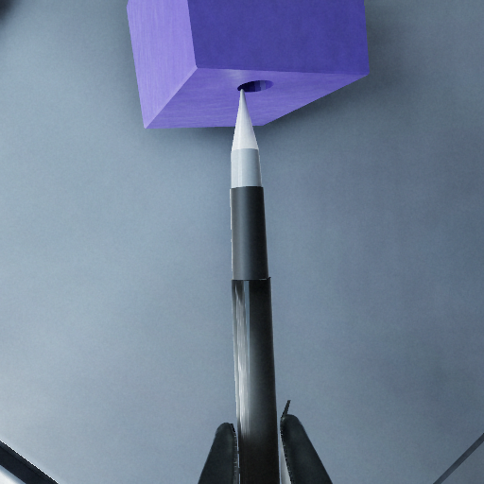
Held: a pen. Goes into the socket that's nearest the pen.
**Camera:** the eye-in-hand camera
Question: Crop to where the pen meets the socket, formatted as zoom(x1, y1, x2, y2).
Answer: zoom(190, 40, 360, 210)
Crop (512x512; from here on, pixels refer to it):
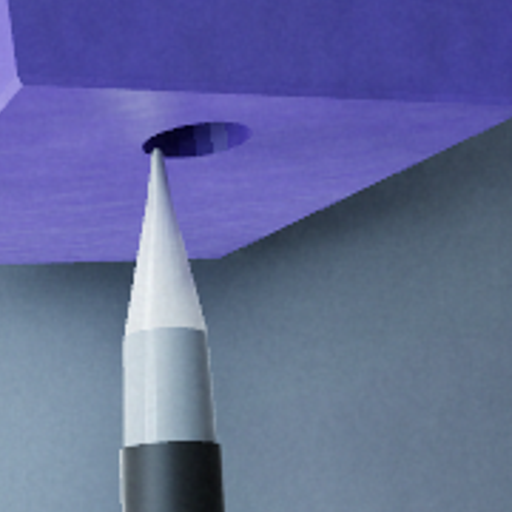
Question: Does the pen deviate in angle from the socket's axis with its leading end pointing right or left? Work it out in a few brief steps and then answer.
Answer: Leading end at (157, 151)
20 mm back along its center line: (168, 398)
If it were straight, that would be at (186, 400)
The difference has a component of 16.6 px left
At about 12.18 px/mm, that's 16.6 / 12.18 = 1.4 mm
Its tail end leans asin(1.4 / 20) = 4° that way, so its leading end points right
Answer: Right
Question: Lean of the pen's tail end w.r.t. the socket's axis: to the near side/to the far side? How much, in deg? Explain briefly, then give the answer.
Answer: If it were straight, the pen would be seen about 74° from end-on
It's seen about 68° from end-on
Its tail end leans 74 - 68 = 6° to the near side, so its leading end points to the far side
Answer: Near side, 6°
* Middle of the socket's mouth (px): (197, 140)
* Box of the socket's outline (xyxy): [142, 121, 252, 158]
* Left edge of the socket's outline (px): (141, 148)
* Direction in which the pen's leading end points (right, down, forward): [-0.04, -1.00, -0.02]
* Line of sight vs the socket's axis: 74°
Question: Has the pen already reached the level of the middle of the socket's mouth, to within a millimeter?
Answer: Yes
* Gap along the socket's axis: 0.3 mm
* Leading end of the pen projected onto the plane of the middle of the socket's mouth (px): (157, 146)
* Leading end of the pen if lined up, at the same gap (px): (197, 145)
